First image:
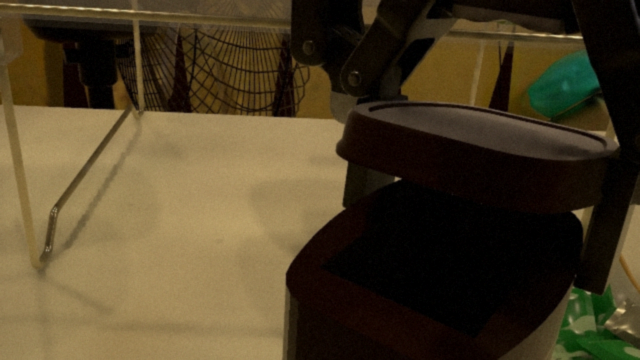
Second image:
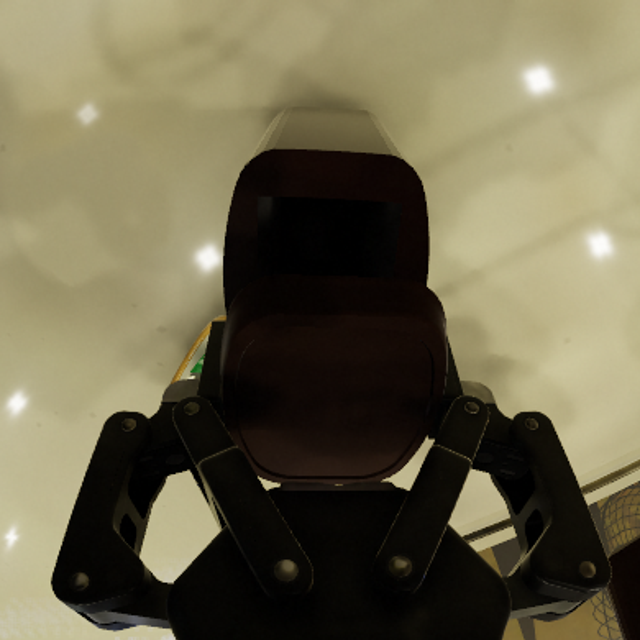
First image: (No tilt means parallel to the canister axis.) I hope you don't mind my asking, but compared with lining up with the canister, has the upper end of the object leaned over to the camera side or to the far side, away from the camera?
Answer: Far side
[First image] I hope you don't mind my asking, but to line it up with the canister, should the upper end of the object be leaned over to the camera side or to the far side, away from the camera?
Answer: Camera side
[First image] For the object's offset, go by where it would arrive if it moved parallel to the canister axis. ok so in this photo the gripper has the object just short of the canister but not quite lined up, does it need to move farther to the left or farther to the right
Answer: farther to the left
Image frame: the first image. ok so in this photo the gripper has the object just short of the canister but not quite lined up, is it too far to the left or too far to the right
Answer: too far to the right
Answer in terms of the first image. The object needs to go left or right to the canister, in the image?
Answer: Left
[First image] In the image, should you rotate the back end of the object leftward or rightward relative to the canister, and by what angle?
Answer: Leftward, 3°
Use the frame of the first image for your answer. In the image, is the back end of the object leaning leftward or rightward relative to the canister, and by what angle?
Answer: Rightward, 3°
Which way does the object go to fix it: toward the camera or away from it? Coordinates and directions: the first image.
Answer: Toward the camera, 28 mm.
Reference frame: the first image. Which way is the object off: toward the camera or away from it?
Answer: Away from the camera, 28 mm.
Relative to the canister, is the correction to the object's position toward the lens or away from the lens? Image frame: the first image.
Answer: Toward the lens
